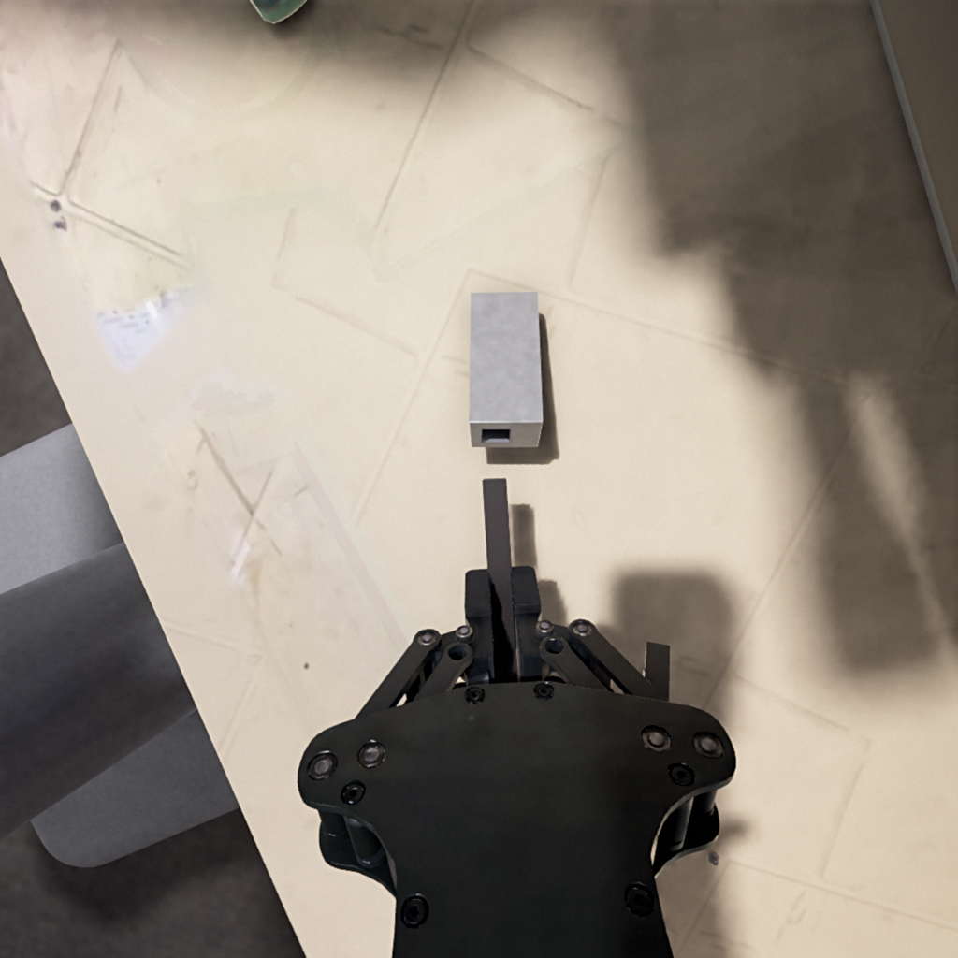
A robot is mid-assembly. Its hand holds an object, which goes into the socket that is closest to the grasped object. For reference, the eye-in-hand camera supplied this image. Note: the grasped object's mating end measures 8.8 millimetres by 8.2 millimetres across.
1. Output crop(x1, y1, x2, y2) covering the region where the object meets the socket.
crop(400, 370, 610, 580)
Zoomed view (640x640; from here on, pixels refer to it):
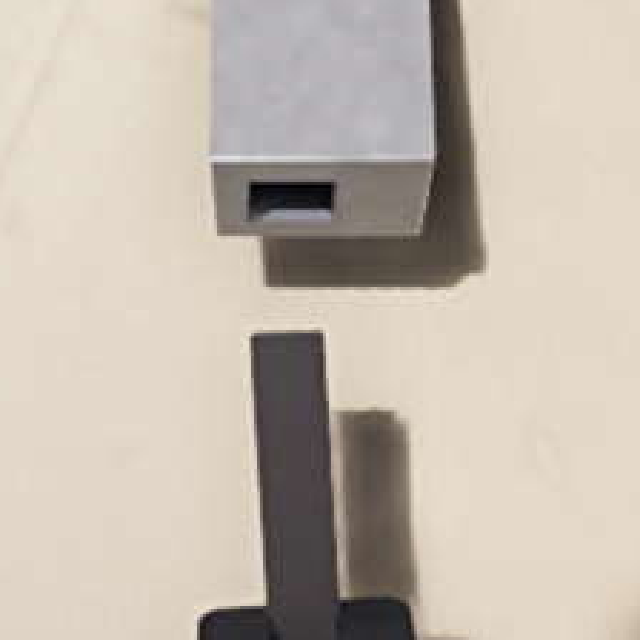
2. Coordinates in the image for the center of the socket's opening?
(291, 201)
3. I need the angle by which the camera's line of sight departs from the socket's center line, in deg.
65°
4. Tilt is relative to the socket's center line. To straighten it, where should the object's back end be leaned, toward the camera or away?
It should be leaned toward the camera.
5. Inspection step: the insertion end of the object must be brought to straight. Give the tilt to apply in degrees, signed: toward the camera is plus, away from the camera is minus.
-23°
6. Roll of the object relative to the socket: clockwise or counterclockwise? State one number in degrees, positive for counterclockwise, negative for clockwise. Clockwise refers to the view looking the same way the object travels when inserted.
2
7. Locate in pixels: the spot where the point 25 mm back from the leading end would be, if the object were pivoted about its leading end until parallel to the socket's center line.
(288, 564)
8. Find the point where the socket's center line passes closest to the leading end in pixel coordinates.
(292, 349)
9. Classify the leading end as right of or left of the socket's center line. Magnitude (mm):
left, 0.5 mm
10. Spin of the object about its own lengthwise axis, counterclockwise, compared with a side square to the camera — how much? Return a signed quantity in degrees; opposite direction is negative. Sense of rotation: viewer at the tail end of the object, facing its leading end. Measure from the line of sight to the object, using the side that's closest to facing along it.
1
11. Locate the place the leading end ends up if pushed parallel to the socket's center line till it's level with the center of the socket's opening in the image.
(286, 179)
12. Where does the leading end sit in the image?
(287, 331)
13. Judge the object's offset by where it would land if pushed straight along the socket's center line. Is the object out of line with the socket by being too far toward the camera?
Yes
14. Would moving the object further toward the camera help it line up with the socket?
No
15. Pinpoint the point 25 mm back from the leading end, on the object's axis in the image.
(297, 566)
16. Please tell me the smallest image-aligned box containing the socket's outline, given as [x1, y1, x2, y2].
[246, 181, 336, 220]
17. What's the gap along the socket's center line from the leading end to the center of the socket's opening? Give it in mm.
17.8 mm
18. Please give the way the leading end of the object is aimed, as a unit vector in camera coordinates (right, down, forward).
[-0.04, -1.00, -0.04]
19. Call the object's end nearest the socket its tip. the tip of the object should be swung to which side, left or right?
right
